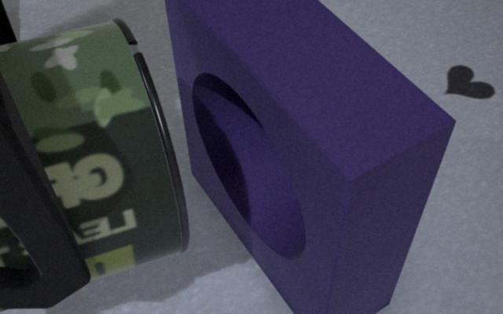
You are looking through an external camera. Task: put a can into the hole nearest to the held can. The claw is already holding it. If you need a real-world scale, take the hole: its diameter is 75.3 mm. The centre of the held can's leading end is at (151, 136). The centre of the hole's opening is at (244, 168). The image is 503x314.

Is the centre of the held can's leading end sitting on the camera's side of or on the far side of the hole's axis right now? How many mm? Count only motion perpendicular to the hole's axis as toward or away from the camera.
camera's side, 24.0 mm
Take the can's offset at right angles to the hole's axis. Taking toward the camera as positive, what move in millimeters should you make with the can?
-24.0 mm
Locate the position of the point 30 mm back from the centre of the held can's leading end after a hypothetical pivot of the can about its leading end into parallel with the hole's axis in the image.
(58, 180)
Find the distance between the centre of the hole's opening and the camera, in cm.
22.3 cm
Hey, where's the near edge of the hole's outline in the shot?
(281, 156)
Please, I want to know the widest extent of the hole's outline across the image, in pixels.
209 px
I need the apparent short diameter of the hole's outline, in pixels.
64 px
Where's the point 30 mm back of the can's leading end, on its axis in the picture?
(52, 163)
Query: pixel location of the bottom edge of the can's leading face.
(185, 253)
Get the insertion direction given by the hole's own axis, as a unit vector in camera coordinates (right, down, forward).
[0.84, -0.44, 0.32]
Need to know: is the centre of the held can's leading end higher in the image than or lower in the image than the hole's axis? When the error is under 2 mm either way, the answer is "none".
higher
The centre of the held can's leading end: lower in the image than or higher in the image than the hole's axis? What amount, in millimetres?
higher, 23.1 mm
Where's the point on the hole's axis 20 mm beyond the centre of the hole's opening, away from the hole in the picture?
(196, 193)
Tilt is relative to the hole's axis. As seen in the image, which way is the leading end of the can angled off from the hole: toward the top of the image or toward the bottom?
bottom
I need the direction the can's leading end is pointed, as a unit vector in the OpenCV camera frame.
[0.92, -0.27, 0.27]
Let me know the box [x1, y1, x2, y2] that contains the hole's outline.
[192, 73, 305, 260]
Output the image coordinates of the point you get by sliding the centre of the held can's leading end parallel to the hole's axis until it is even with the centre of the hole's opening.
(234, 97)
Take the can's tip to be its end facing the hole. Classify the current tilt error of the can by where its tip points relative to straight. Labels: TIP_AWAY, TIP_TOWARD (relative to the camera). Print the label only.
TIP_TOWARD
